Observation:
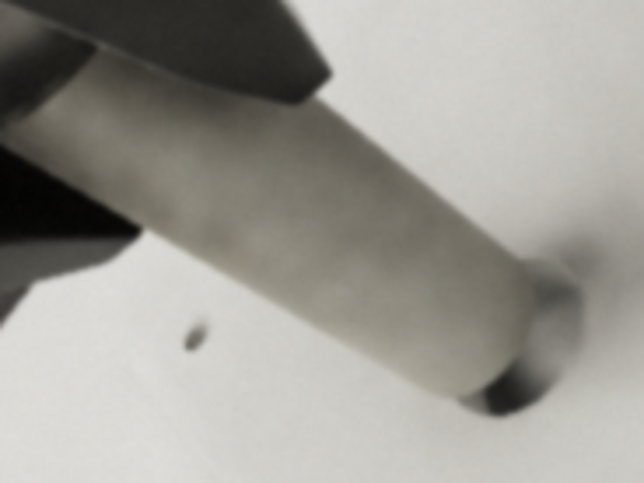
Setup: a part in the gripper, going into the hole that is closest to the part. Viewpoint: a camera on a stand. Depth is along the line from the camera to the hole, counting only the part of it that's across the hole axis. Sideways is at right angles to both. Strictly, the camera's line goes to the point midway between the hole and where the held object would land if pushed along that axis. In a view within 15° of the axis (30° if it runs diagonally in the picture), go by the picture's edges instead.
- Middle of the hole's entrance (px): (512, 333)
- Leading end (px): (471, 324)
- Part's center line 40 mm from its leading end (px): (151, 103)
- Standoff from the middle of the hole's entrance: 3.9 mm
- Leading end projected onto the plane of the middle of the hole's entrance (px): (494, 339)
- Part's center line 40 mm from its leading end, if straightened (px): (148, 111)
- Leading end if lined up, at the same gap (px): (489, 318)
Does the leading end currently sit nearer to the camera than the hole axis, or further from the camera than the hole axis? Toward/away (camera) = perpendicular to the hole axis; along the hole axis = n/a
Further
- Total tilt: 1°
